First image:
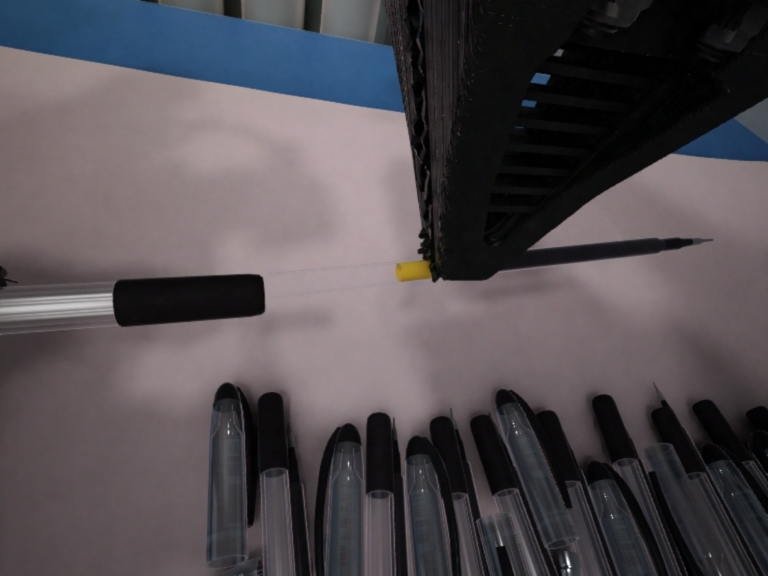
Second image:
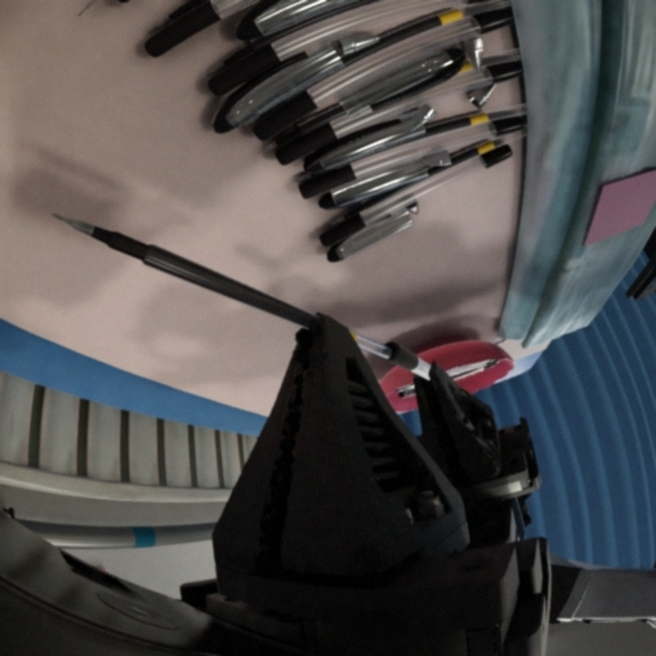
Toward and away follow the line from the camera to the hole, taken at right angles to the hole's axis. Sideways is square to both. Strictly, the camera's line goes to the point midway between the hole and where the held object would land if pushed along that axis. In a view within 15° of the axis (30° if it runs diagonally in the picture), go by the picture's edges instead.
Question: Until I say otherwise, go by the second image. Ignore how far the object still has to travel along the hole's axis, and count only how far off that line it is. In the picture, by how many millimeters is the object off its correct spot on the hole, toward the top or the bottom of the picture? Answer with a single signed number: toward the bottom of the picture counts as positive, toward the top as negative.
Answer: +1.9 mm

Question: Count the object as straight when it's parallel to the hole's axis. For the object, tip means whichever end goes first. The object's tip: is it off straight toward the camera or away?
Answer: Away, by 3°.

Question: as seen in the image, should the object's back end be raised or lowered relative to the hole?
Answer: it should be raised.

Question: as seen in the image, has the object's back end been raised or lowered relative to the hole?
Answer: it's been lowered.
